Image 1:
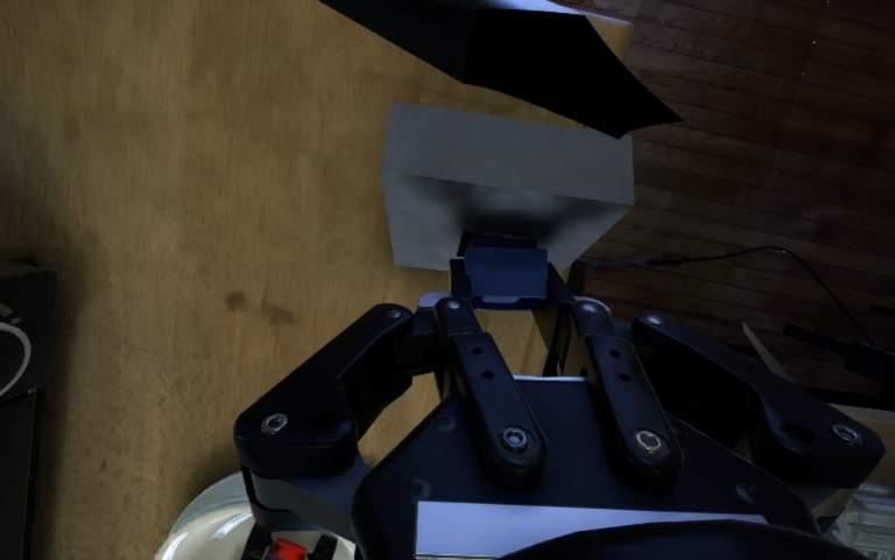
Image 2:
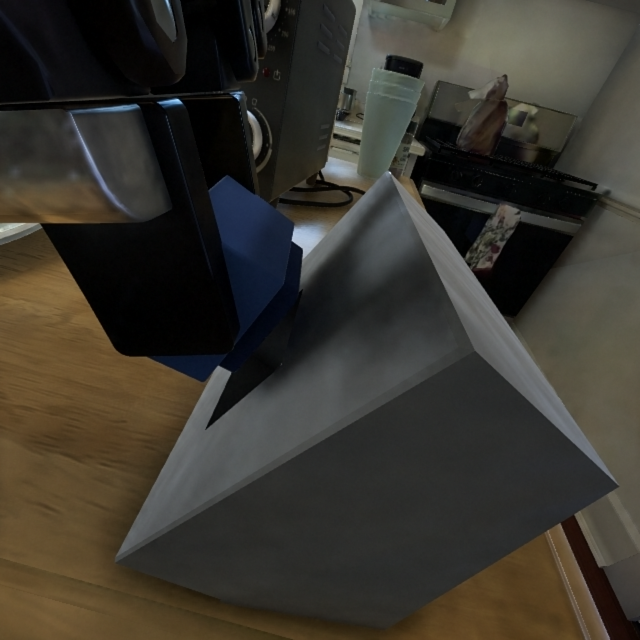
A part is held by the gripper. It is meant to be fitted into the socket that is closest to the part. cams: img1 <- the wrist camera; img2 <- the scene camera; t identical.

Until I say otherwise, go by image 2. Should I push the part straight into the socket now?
Not yet. Tilt the part's back end 5.7° toward the top of the picture, pivoting on its leading end. Twist it 3.0° clockwise, as seen from its back end. Move the part 12 mm toward the bottom of the picture and 10 mm to the far side. Then push it straight in.
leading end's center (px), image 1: [500, 249]
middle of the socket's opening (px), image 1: [494, 248]
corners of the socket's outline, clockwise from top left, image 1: [463, 228], [538, 238], [519, 264], [456, 256]
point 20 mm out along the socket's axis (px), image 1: [491, 288]
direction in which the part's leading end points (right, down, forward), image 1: [0.03, -0.97, 0.25]
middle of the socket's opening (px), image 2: [257, 354]
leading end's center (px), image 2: [270, 307]
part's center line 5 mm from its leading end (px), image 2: [252, 297]
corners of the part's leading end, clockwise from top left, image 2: [304, 245], [299, 300], [231, 378], [251, 312]
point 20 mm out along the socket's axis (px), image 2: [192, 311]
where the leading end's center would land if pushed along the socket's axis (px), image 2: [291, 323]
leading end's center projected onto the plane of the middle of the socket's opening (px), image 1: [501, 235]
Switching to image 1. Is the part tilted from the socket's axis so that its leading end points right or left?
left
